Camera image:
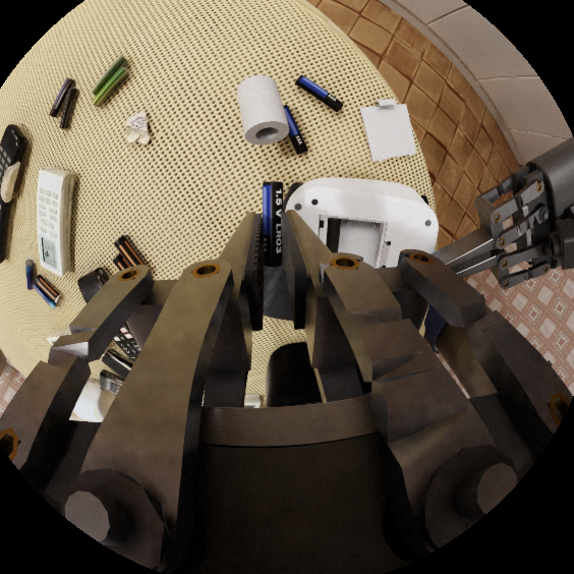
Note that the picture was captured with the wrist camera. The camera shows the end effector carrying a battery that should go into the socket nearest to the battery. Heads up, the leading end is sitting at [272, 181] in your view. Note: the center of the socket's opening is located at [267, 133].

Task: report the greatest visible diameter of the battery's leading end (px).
21

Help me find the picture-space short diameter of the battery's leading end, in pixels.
2

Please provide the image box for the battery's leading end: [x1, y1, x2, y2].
[262, 180, 283, 183]

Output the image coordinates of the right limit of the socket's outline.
[278, 131]

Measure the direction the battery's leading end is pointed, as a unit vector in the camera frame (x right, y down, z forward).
[0.00, -0.97, -0.26]

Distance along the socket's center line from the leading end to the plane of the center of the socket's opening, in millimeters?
29.5 mm

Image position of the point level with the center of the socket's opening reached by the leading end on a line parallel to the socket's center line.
[263, 134]

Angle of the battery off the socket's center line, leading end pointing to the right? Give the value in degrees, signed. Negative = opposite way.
11

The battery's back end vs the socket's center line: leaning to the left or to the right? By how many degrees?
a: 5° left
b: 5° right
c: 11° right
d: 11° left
d

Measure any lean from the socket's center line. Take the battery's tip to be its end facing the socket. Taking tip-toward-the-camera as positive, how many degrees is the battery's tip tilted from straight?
13 degrees

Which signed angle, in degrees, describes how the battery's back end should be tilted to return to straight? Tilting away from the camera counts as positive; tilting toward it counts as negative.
-13°
